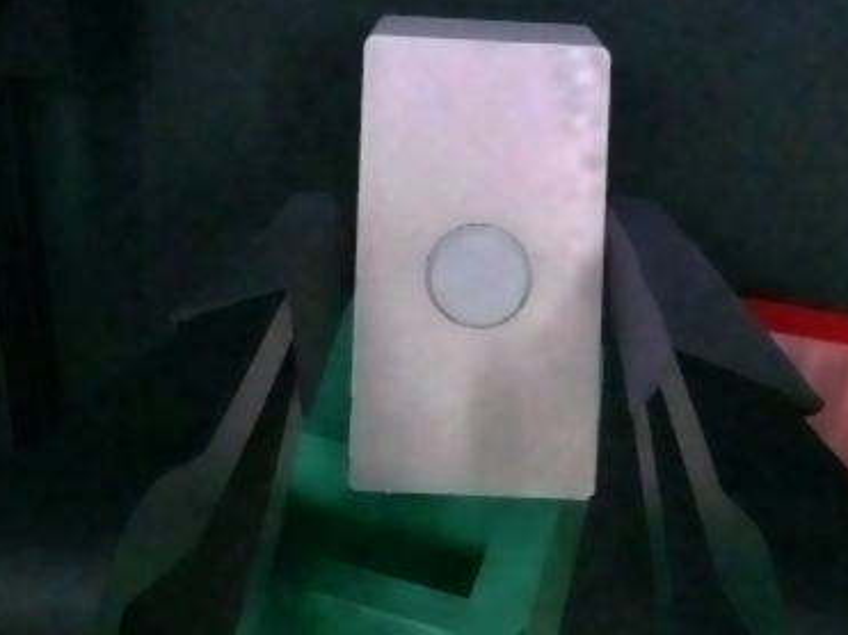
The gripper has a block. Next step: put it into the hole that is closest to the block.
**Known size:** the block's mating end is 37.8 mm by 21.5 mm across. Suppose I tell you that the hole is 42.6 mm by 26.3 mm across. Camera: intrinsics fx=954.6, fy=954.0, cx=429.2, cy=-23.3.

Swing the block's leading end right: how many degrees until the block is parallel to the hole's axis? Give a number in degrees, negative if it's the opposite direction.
1.0

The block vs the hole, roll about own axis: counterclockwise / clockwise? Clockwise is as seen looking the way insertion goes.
Counterclockwise

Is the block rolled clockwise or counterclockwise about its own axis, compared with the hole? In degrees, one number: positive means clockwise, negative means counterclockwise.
-15.6

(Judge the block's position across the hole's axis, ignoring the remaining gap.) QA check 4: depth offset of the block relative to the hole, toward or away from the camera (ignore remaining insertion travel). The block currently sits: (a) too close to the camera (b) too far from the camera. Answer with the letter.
a

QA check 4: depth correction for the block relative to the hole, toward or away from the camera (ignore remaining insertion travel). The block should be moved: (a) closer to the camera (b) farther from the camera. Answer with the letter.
b

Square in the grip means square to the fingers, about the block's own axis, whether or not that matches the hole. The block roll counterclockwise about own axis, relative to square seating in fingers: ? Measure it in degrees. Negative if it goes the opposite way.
1.5

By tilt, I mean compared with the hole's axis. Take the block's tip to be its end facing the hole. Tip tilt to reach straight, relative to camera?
4.1° away from the camera.

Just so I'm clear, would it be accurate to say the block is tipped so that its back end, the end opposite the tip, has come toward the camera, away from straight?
No

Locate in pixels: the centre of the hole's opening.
(369, 504)

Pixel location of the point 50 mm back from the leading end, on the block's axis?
(483, 160)

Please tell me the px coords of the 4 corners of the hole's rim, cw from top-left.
(290, 430), (510, 484), (469, 599), (217, 526)

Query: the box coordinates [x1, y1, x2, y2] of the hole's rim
[217, 430, 510, 599]

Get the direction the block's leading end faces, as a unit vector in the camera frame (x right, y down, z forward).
[-0.05, 0.99, 0.10]

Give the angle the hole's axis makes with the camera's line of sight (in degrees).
51.2 degrees

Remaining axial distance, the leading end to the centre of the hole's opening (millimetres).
11.4 mm

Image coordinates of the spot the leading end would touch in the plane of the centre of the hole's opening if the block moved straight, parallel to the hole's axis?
(465, 519)

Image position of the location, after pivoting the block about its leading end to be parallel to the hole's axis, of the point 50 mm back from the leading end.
(478, 167)

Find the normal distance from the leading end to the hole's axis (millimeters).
16.4 mm
